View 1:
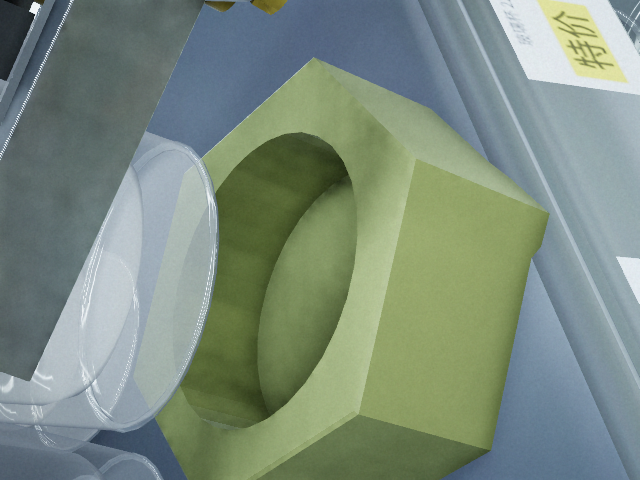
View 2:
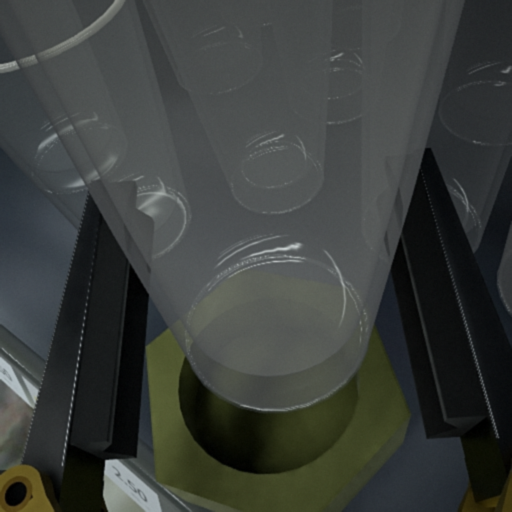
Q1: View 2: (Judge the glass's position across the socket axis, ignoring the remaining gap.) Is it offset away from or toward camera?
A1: Away

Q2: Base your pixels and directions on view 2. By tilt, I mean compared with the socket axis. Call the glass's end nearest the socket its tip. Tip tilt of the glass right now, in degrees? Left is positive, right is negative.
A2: +4.6°

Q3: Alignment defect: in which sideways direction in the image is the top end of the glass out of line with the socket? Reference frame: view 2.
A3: Right

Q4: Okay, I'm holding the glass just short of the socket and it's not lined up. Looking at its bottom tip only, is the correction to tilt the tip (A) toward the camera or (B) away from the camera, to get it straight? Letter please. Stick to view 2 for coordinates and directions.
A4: B

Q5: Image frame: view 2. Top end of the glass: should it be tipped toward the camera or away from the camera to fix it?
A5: toward

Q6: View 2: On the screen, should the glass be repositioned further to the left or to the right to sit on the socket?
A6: It should be repositioned further to the left.
